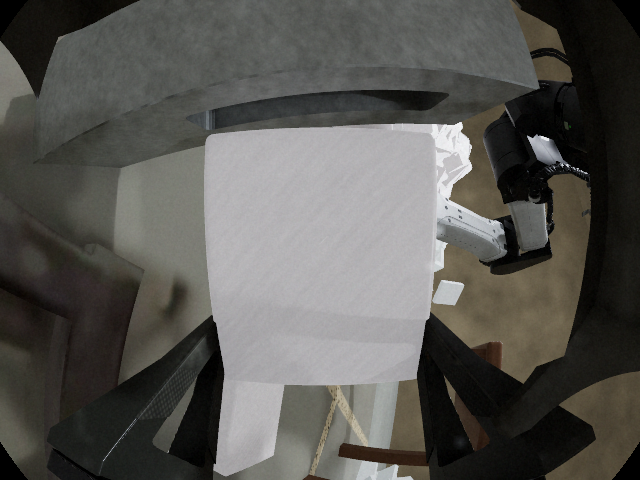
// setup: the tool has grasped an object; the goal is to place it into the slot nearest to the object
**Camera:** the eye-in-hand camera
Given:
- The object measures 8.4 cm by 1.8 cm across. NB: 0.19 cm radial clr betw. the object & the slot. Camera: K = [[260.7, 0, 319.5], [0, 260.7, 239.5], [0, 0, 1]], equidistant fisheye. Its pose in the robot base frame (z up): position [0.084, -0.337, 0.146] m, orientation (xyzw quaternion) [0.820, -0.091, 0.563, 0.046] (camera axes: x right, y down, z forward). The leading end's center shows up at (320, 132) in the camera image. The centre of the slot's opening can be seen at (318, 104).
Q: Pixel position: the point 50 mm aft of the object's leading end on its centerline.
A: (321, 267)
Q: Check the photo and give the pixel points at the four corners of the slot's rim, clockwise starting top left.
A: (182, 117), (452, 93), (427, 110), (208, 130)
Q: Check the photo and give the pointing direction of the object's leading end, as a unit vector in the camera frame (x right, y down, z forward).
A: [0.00, -0.99, -0.12]
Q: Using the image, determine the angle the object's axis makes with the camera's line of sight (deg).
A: 73 deg
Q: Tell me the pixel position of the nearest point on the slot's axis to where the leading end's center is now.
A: (320, 125)
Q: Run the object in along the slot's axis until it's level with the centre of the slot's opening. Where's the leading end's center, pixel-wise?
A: (318, 113)
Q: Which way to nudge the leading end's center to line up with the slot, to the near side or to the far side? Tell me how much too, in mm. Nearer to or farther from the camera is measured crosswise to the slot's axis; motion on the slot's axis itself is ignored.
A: near side, 10.2 mm
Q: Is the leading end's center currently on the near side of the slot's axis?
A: no
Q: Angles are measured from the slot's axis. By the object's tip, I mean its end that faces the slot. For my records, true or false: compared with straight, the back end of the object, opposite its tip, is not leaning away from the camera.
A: True
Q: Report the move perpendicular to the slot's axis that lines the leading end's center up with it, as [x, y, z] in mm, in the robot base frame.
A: [-9.5, 0.0, 3.7]
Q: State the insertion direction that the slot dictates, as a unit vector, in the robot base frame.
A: [0.00, 1.00, 0.00]
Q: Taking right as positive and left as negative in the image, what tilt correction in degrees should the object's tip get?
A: -5°
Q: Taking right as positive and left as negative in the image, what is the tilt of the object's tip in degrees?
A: 5°
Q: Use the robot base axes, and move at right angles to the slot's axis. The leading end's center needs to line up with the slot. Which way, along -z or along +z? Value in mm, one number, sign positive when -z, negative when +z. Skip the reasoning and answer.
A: -3.7
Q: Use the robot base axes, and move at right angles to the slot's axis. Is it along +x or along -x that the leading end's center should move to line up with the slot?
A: -x
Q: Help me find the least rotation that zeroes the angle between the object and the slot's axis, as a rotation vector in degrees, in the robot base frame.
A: [-4, 0, 5]
